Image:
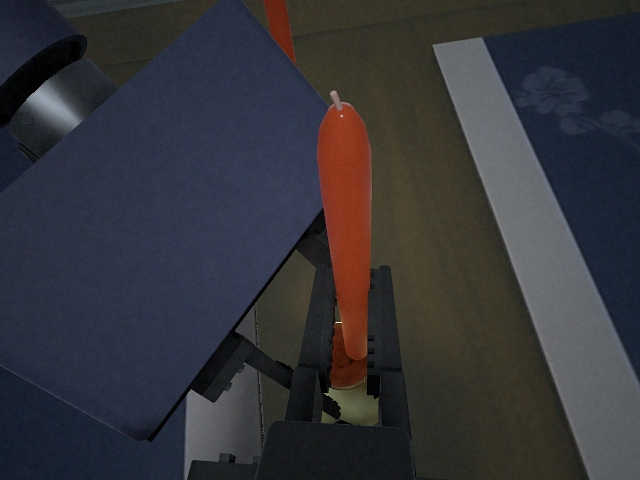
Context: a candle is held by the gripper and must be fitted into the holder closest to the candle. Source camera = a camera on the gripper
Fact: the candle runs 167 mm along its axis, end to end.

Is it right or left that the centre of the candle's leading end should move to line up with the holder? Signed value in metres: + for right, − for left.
-0.0077
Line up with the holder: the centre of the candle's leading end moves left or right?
left
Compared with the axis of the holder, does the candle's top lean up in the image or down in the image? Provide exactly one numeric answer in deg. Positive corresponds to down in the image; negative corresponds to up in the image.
-1
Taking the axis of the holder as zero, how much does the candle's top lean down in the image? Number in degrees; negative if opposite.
-1
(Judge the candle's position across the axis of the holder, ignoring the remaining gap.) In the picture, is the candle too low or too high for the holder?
It's too high in the picture.
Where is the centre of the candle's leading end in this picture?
[356, 348]
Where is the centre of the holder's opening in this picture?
[342, 354]
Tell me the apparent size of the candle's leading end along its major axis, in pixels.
23 px
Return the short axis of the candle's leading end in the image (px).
22 px
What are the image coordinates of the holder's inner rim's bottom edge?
[342, 385]
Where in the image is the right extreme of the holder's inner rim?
[372, 353]
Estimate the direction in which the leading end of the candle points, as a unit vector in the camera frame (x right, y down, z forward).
[0.09, 0.47, 0.88]
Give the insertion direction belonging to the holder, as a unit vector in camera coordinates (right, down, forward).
[0.09, 0.46, 0.88]
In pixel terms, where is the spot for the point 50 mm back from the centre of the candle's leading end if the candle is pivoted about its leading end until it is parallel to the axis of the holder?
[355, 320]
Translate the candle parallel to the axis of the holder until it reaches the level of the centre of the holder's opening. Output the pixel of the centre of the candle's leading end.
[356, 349]
